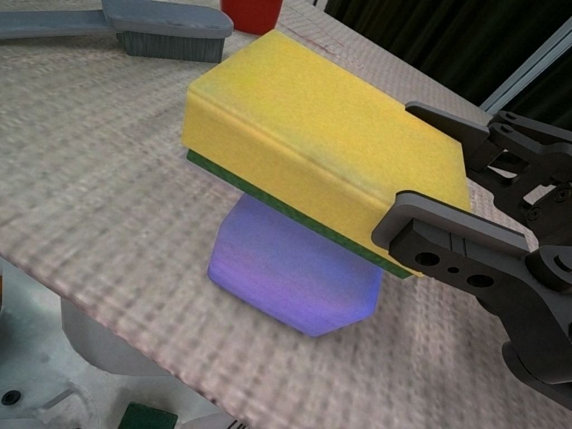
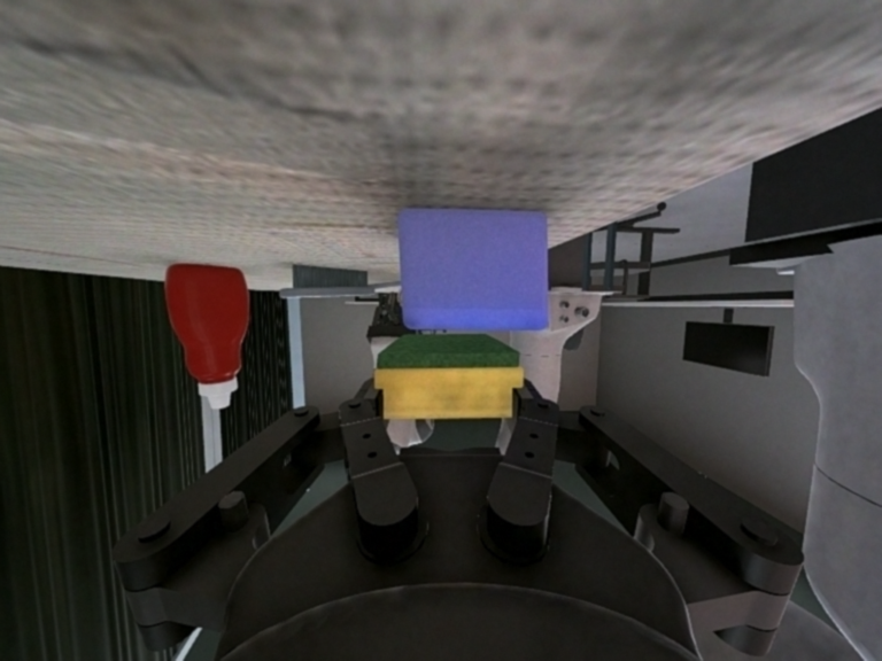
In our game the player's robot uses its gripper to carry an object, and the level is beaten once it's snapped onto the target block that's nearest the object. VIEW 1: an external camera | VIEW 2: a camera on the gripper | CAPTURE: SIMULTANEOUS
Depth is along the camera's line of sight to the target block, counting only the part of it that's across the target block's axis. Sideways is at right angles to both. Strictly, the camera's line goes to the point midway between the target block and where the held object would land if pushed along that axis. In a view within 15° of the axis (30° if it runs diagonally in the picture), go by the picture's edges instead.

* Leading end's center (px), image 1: (318, 170)
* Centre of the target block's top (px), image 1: (323, 213)
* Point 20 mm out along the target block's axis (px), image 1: (345, 185)
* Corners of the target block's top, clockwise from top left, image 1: (287, 141), (394, 205), (374, 319), (218, 226)
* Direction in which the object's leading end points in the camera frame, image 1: [-0.34, 0.54, 0.76]
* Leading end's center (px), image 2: (446, 340)
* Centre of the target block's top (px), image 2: (468, 326)
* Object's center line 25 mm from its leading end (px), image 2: (446, 379)
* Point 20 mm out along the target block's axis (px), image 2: (468, 359)
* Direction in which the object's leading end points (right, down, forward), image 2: [-0.01, -1.00, -0.08]
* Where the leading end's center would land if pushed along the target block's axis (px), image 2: (446, 324)
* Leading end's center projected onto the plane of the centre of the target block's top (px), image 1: (309, 185)

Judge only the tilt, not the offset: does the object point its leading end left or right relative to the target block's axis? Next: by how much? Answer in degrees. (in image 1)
Left, 1°

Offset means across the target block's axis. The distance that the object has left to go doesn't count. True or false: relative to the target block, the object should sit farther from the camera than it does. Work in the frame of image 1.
False

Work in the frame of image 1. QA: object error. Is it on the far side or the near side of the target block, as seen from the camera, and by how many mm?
Far side, 11.2 mm

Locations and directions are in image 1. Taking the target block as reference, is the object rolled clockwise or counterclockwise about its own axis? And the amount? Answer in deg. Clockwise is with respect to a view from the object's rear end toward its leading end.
Counterclockwise, 2°

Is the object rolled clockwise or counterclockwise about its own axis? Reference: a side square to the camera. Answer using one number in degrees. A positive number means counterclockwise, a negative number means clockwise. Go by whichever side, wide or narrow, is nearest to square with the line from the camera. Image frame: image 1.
5

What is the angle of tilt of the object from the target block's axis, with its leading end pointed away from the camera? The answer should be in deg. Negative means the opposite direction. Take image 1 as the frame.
1

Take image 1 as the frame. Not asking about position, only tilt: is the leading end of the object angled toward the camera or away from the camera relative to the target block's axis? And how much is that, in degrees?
Away, 1°

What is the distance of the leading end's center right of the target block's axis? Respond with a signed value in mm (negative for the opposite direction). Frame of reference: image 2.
-13.7

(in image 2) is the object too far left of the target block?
yes
